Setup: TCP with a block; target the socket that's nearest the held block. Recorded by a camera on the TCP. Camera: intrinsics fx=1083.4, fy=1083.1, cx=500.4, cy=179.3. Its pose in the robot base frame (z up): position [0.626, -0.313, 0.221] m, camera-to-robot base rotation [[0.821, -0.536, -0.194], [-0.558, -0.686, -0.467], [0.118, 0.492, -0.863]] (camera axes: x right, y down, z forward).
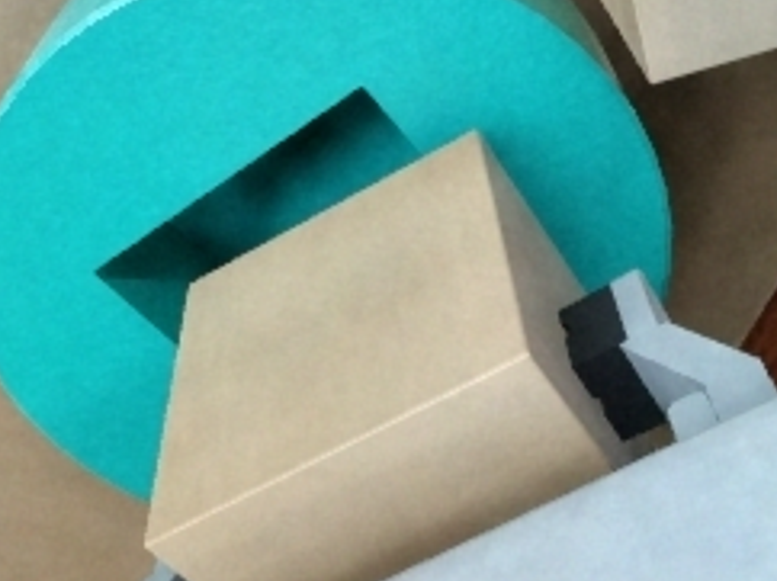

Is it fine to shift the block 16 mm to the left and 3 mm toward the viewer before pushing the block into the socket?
Not yet. Swing the block's back end 3.3° toward the viewer, pivoting on its leading end. Turn it 5.4° anticlockwise, as seen from its back end. Then make that move, and slide it straight in.

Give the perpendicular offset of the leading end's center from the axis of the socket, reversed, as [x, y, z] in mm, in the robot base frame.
[-10.8, 11.6, 0.0]

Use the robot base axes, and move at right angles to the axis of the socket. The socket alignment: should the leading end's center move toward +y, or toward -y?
+y

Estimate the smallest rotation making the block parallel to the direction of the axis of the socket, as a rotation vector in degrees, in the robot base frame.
[-4, 1, 0]

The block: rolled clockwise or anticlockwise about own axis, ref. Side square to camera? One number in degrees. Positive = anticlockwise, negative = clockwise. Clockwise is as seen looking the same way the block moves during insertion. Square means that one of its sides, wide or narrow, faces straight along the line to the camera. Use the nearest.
+25.8

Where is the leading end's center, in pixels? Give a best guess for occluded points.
(413, 311)

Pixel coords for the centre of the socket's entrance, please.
(330, 290)

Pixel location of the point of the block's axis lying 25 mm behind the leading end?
(424, 405)

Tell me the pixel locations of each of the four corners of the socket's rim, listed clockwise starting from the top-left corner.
(92, 272), (362, 84), (551, 306), (304, 459)

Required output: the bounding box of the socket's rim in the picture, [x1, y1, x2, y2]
[92, 84, 551, 459]

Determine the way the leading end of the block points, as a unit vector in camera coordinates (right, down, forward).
[-0.14, -0.54, 0.83]

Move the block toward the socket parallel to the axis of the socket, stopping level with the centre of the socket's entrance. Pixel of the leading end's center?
(412, 299)
